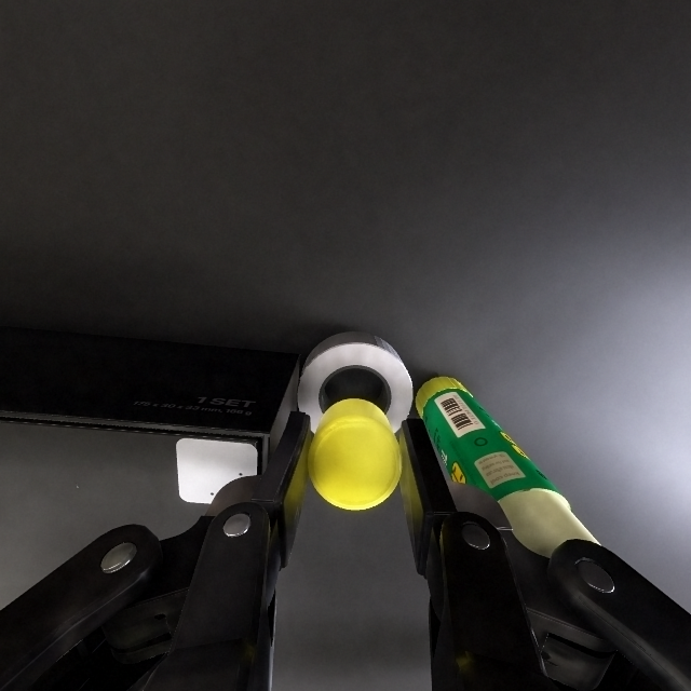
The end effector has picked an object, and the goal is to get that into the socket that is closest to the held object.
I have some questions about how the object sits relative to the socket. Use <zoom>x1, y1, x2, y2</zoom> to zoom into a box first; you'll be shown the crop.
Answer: <zoom>240, 320, 450, 530</zoom>
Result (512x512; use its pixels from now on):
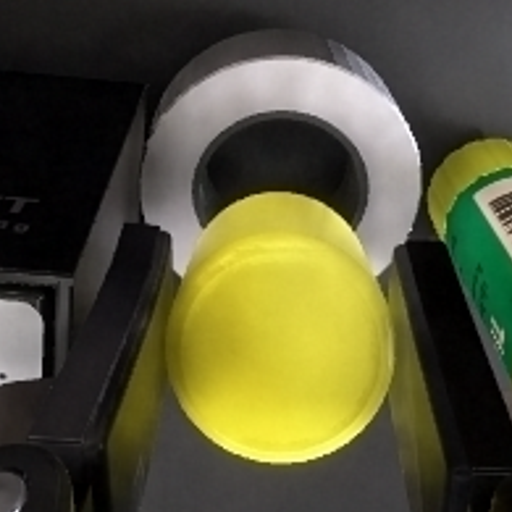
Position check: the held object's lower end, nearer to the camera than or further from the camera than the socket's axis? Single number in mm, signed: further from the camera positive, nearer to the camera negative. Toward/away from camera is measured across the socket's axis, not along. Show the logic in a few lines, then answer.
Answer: Leading end at [278, 281], socket at [280, 192]
Gap along the axis ≈ 30.2 mm
Pushed straight in, it lands at [271, 196]
Its miss has a component of 2.6 px further from the camera
Scale that way ≈ 4.26 px/mm
Offset = 2.6 / 4.26 = 0.6 mm
So: 0.6
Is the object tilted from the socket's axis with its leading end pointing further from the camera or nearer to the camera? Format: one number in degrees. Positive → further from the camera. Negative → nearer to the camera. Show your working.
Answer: Leading end at [278, 281]
20 mm back along its center line: [279, 325]
If it were straight, that would be at [284, 364]
The difference has a component of 35.2 px nearer to the camera
At about 5.82 px/mm, that's 35.2 / 5.82 = 6.0 mm
Its back end leans asin(6.0 / 20) = 17° that way, so its leading end points further from the camera
So: 17
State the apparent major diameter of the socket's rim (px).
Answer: 160 px
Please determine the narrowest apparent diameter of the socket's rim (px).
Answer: 143 px
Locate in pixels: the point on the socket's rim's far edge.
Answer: [286, 262]
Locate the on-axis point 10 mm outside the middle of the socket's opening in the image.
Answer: [283, 217]
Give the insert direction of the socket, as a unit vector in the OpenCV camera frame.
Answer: [-0.02, -0.30, 0.95]
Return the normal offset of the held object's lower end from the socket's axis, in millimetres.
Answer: 2.0 mm
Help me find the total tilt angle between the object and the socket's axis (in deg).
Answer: 18°
